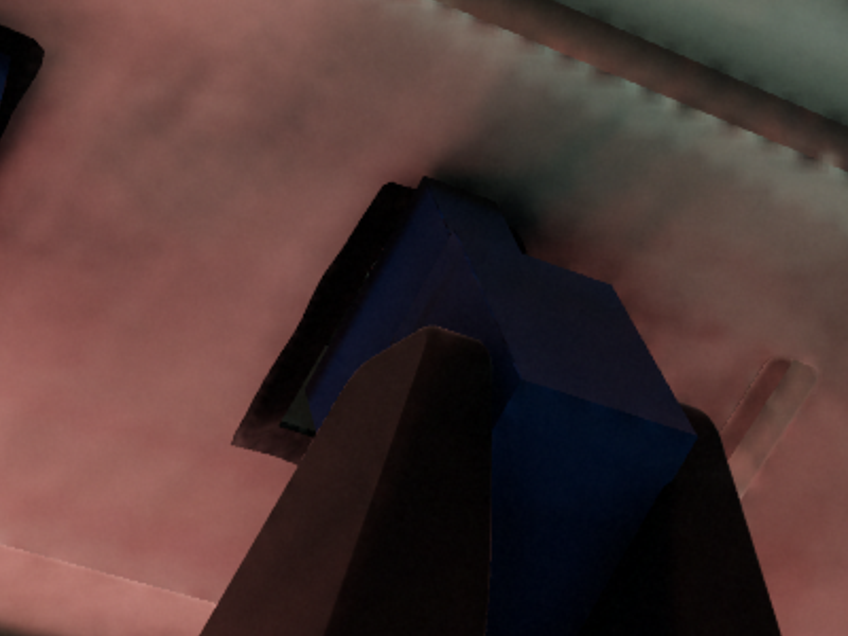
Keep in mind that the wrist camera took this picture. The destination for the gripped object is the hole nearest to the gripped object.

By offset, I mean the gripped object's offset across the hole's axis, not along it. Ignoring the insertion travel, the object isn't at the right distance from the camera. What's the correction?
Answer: Move it farther from the camera.

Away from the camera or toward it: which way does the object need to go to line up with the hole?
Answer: away

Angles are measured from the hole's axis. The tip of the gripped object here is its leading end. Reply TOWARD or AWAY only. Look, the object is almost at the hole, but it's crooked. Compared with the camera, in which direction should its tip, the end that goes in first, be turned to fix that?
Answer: TOWARD

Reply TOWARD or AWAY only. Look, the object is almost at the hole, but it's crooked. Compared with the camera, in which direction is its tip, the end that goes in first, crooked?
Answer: AWAY

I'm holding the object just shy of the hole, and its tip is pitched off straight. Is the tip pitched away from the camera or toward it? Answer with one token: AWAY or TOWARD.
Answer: AWAY

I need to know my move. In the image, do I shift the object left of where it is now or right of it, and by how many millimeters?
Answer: Left of it, 1.9 mm

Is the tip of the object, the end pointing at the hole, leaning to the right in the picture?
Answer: No

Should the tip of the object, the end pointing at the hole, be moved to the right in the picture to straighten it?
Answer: Yes
